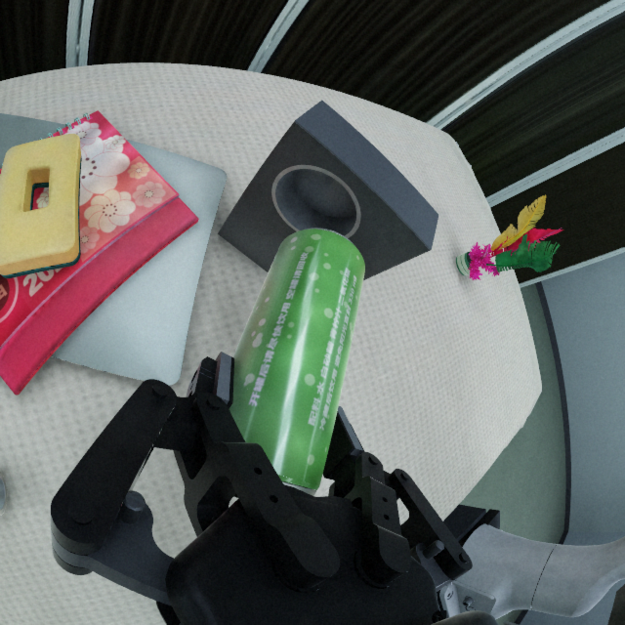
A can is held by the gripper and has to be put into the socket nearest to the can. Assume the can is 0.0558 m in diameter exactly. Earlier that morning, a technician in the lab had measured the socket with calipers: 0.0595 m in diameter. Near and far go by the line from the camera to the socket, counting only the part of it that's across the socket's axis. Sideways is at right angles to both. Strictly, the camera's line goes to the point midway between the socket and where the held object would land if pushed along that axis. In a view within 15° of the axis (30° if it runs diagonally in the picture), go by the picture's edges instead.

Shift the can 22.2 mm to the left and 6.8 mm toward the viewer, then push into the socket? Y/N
No. Swing the can's rear end 8° to the left and 7° away from the viewer, pivoting on its leading end. Then make that move, and guide it straight in.
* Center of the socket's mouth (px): (314, 206)
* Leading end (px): (323, 256)
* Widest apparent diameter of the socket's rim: 88 px
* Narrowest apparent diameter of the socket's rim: 62 px
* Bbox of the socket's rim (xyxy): [275, 168, 356, 239]
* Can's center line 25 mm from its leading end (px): (314, 285)
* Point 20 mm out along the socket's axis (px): (301, 224)
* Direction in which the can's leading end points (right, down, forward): [0.23, -0.81, 0.54]
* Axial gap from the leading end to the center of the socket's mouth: 27.7 mm
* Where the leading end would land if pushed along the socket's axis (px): (338, 229)
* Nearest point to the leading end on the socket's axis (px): (296, 232)
